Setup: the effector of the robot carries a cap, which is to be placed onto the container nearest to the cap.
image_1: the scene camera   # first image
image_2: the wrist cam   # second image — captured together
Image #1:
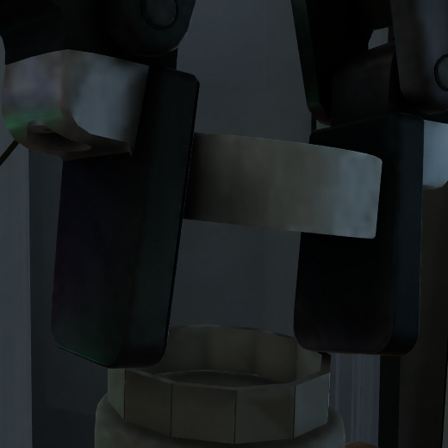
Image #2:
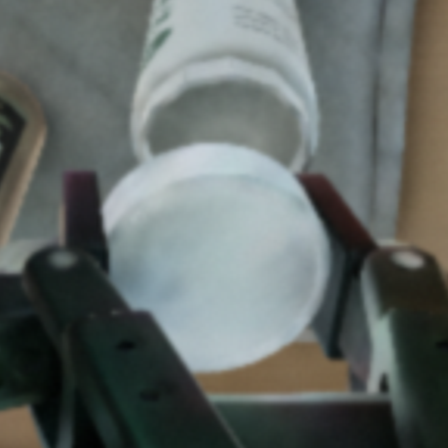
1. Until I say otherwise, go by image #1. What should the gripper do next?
Swing the cap's tail end 4° left and 9° toward the camera, pivoting on its leading end. Shift the cap 0.2 cm left and 0.7 cm away from the camera. Then push it straight on.
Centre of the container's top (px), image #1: (219, 353)
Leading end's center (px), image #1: (233, 223)
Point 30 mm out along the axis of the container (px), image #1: (224, 169)
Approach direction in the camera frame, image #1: [-0.01, 0.99, 0.11]
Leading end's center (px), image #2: (204, 244)
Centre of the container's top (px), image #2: (223, 154)
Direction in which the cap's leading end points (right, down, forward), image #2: [-0.05, -0.47, 0.88]
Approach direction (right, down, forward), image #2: [0.10, -0.52, 0.85]
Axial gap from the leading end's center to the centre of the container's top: 2.3 cm
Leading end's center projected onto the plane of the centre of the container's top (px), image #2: (204, 181)
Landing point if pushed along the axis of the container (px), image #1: (229, 367)
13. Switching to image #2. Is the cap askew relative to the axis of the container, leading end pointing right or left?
Left
